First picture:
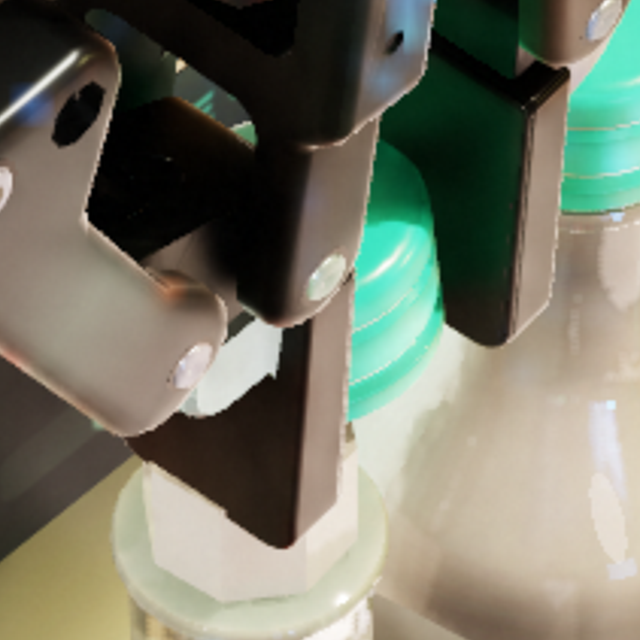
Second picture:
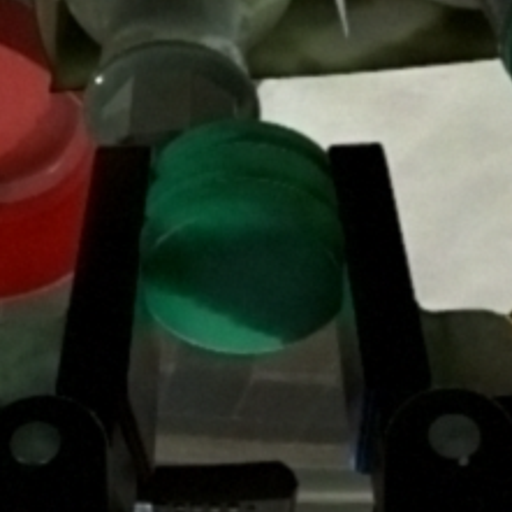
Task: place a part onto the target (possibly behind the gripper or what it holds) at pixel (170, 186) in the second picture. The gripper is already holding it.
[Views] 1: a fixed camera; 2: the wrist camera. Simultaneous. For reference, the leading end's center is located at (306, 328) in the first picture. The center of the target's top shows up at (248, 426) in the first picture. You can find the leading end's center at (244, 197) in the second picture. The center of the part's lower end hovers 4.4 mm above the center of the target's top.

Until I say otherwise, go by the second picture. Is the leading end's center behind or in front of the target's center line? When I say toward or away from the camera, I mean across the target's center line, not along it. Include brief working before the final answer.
The second picture: leading end at (244, 197), target at (170, 186)
The first picture: leading end at (306, 328), target at (248, 426)
Let g be the gap along the axis, d the offset away from the second picture's camera, and s the offset to the right in the second picture
s ≈ 9.6 mm
In the second picture it looks 1.4 mm out along the axis: 0.68 g + 0.73 d - 0.04 s = 1.4
In the first picture it looks 9.0 mm out along the axis: 0.66 g - 0.52 d + 0.55 s = 9.0
Solving: g = 4.4 mm, d = -1.6 mm
So: in front
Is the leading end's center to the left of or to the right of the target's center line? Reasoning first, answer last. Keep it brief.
Leading end at (244, 197), target at (170, 186)
Gap along the axis ≈ 4.4 mm
Pushed straight on, it lands at (242, 175)
Its miss has a component of 73.2 px to the right
Scale that way ≈ 7.59 px/mm
Offset = 73.2 / 7.59 = 9.6 mm
So: right
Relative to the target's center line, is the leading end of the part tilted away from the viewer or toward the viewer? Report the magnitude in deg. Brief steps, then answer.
If it were straight, the part would be seen about 44° from end-on
It's seen about 40° from end-on
Its back end leans 44 - 40 = 4° toward the viewer, so its leading end points away from the viewer
So: away, 4°
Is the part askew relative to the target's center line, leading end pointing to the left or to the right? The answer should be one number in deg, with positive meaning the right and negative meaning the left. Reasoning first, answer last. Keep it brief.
Leading end at (244, 197)
10 mm back along its center line: (244, 250)
If it were straight, that would be at (249, 254)
The difference has a component of 5.9 px to the left
At about 8.44 px/mm, that's 5.9 / 8.44 = 0.7 mm
Its back end leans asin(0.7 / 10) = 4° that way, so its leading end points to the right
So: 4
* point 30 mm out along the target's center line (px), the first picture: (247, 202)
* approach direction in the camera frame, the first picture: [-0.02, 0.69, 0.72]
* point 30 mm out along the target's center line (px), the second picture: (169, 369)
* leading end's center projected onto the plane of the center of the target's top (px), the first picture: (306, 360)
